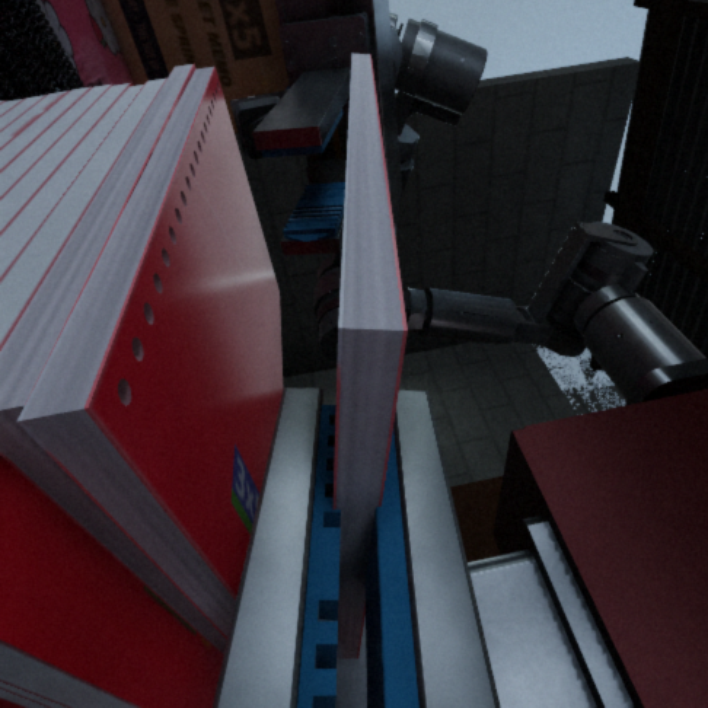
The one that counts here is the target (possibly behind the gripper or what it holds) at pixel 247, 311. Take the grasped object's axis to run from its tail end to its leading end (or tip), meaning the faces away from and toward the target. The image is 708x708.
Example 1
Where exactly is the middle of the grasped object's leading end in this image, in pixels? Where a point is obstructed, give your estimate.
[342, 291]
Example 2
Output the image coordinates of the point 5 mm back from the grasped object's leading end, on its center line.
[363, 292]
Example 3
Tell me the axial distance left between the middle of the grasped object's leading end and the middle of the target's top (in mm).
23.3
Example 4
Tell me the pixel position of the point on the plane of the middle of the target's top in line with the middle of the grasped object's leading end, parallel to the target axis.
[245, 308]
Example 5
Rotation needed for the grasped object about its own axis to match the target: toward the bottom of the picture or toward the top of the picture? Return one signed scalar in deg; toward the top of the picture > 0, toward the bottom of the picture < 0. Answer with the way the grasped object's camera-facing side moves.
-1.4
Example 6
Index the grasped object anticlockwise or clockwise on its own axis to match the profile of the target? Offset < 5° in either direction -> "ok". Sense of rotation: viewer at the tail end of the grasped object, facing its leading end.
ok
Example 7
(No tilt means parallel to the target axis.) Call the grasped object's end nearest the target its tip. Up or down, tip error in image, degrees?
Up 12.7°
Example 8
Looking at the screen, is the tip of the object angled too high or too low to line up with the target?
Too high
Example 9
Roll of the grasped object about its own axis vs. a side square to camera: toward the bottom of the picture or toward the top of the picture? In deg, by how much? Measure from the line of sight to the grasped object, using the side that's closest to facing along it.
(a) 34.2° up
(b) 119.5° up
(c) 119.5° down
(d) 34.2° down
d
